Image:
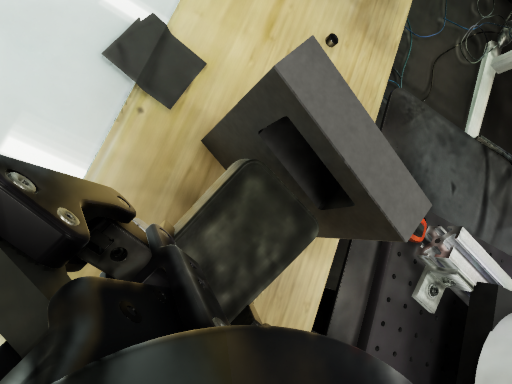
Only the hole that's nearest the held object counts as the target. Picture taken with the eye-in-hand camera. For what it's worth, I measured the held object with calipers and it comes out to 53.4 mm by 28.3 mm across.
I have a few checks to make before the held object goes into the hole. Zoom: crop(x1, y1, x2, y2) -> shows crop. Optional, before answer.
crop(170, 80, 430, 340)
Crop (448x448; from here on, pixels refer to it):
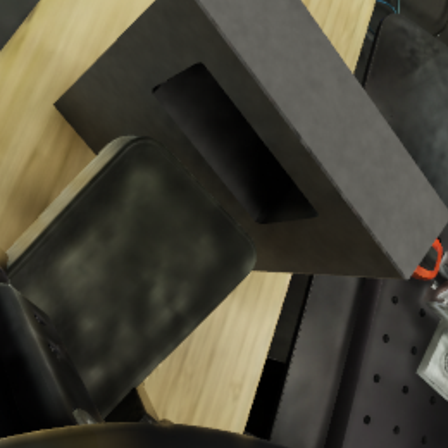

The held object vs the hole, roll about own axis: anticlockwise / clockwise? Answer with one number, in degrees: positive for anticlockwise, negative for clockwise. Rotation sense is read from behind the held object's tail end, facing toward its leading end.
+1

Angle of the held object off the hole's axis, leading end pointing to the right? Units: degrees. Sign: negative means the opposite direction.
0

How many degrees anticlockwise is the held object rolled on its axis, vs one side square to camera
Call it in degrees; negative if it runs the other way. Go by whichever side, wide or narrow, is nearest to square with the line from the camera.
-15

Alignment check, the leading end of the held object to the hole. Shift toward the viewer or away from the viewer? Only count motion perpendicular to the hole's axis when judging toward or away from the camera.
Toward

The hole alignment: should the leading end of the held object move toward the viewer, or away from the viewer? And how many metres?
Toward, 0.010 m

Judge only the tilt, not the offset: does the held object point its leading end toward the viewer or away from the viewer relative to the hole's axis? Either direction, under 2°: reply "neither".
Toward

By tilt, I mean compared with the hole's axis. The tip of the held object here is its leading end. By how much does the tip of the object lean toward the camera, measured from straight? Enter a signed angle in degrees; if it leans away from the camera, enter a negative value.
15°
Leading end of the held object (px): (196, 186)
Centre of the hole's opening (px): (231, 151)
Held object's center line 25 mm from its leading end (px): (138, 245)
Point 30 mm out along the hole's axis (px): (164, 220)
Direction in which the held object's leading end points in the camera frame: [0.70, -0.71, 0.10]
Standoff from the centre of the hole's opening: 0.011 m
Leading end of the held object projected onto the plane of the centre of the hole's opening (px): (218, 163)
